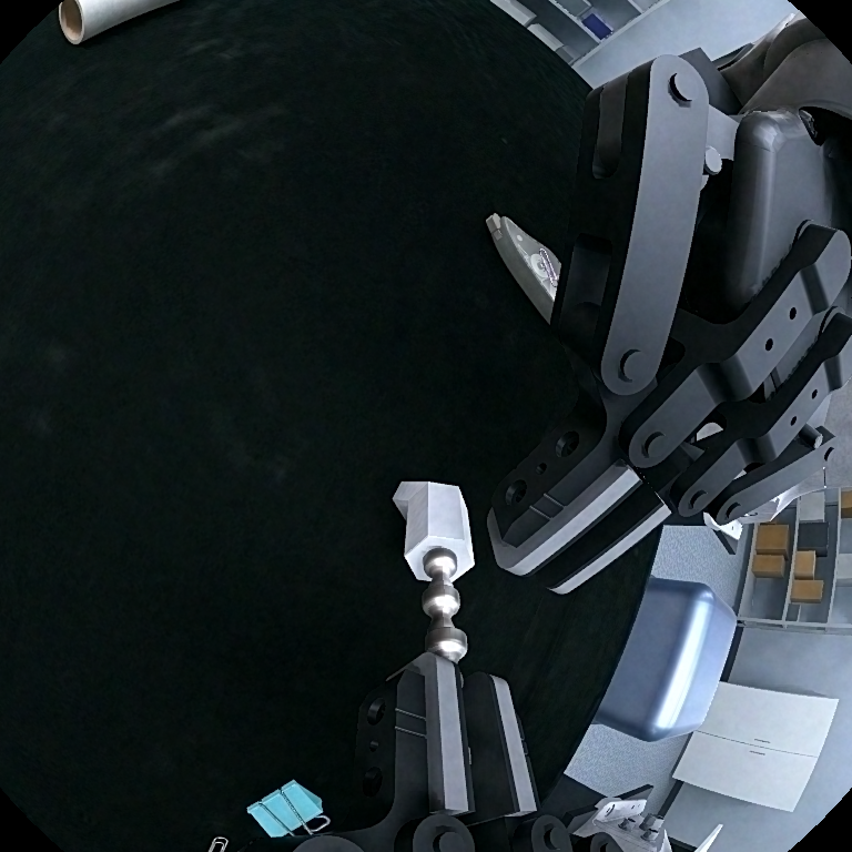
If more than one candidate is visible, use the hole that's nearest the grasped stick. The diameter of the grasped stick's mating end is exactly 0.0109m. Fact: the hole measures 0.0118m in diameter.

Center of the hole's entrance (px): (439, 561)
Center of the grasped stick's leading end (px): (440, 558)
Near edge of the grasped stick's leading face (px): (439, 546)
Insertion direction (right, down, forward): [0.01, -0.41, 0.91]
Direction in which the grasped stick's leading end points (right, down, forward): [0.01, -0.42, 0.91]
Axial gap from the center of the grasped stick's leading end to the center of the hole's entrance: 2.2 mm
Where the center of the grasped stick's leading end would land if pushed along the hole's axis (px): (440, 554)
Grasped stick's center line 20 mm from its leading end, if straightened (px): (441, 605)
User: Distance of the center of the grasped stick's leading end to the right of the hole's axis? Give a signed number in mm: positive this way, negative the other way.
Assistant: +0.2
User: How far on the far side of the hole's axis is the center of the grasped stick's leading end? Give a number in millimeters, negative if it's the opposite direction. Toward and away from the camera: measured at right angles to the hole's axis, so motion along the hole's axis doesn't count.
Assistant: -3.4
